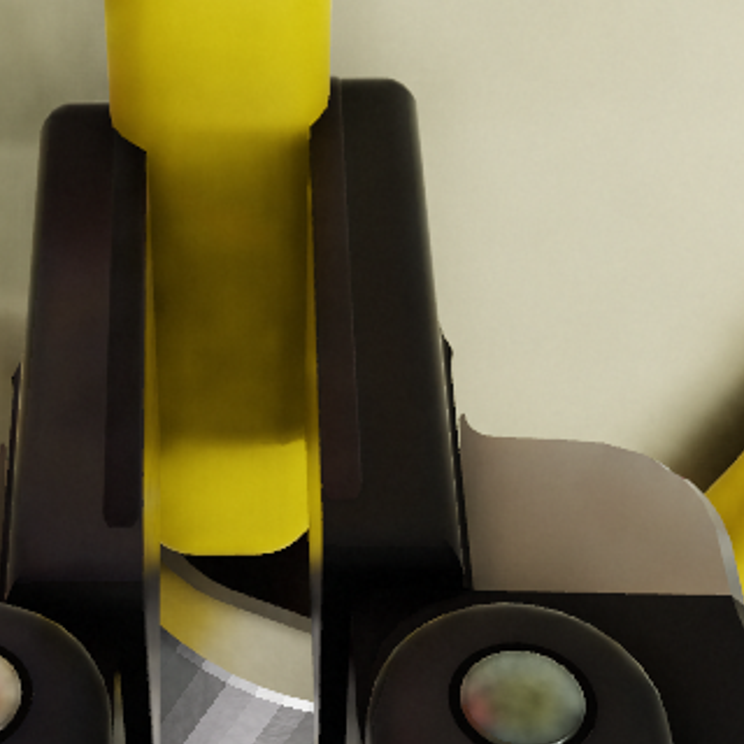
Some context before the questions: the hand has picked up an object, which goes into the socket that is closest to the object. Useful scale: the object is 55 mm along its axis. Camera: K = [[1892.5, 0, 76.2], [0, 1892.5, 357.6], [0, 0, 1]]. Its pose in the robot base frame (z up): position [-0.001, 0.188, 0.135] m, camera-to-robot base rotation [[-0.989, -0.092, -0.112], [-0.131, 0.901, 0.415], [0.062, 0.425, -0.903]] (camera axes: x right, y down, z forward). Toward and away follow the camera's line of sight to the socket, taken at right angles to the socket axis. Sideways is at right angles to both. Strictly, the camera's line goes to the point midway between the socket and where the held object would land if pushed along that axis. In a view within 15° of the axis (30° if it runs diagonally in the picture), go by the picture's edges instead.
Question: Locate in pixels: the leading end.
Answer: [226, 529]
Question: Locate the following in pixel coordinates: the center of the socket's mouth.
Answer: [265, 538]
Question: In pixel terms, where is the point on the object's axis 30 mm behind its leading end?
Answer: [220, 149]
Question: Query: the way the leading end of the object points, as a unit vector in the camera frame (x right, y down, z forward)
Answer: [0.06, 0.80, 0.60]
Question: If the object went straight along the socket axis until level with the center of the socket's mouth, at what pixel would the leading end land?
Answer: [215, 546]
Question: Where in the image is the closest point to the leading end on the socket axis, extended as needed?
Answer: [276, 521]
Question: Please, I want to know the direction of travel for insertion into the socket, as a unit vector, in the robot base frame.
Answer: [0.27, 0.94, -0.23]
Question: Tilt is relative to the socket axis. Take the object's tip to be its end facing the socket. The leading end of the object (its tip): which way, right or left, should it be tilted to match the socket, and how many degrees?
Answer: Left, 25°
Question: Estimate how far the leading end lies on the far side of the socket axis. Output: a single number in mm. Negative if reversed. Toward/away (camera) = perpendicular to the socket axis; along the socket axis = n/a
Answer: -4
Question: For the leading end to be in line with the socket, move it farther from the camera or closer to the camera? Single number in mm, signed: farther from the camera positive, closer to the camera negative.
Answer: 4
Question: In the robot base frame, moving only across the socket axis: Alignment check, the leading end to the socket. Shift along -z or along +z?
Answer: -z
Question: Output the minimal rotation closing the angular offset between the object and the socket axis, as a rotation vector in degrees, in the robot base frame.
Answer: [-2, -6, -27]
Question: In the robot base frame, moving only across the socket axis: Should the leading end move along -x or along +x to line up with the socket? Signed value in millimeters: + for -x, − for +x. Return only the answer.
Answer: 4
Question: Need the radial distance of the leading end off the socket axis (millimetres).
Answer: 5 mm
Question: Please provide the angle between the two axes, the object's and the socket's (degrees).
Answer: 27°
